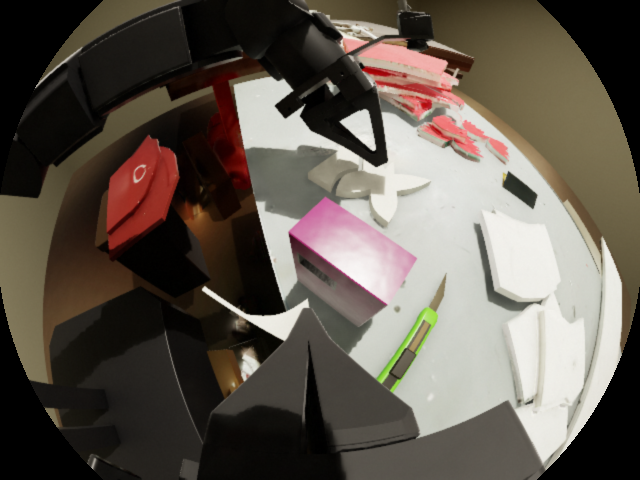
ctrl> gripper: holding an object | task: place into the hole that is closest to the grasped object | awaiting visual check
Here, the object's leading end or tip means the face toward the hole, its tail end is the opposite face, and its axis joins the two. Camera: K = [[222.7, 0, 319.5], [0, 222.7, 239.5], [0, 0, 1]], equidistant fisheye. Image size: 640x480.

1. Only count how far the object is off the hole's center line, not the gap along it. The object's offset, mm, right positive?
7.3 mm
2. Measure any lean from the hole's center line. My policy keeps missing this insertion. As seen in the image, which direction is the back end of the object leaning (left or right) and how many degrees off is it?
Right, 13.4 degrees
